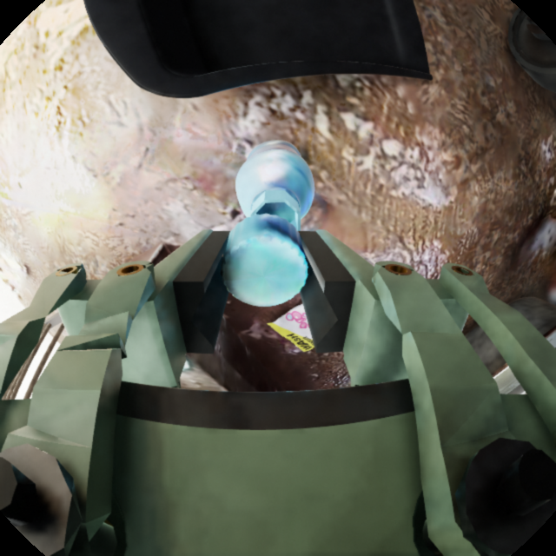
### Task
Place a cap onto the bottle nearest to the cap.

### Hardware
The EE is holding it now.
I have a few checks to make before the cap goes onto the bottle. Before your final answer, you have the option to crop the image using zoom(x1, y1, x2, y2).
zoom(220, 150, 360, 290)
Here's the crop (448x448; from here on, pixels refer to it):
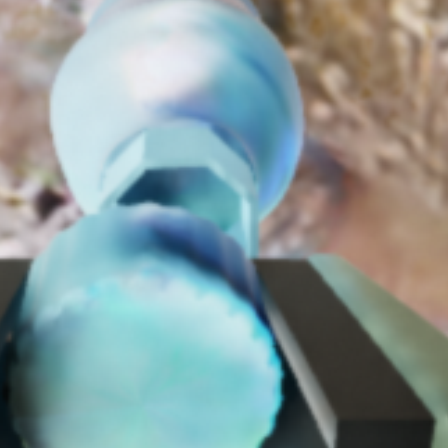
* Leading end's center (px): (143, 314)
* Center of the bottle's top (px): (180, 233)
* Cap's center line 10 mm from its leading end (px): (143, 356)
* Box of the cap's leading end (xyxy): [21, 199, 265, 412]
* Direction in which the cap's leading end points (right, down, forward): [-0.05, -0.60, 0.80]
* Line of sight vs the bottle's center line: 24°
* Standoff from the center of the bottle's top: 2.53 cm
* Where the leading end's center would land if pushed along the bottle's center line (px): (147, 233)
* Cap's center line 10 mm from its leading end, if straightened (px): (141, 356)
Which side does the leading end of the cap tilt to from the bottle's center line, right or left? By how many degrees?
1° left
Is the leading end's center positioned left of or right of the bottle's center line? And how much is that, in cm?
0.52 cm left
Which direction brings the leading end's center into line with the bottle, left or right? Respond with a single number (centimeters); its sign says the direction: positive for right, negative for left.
+0.52
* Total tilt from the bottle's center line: 1°
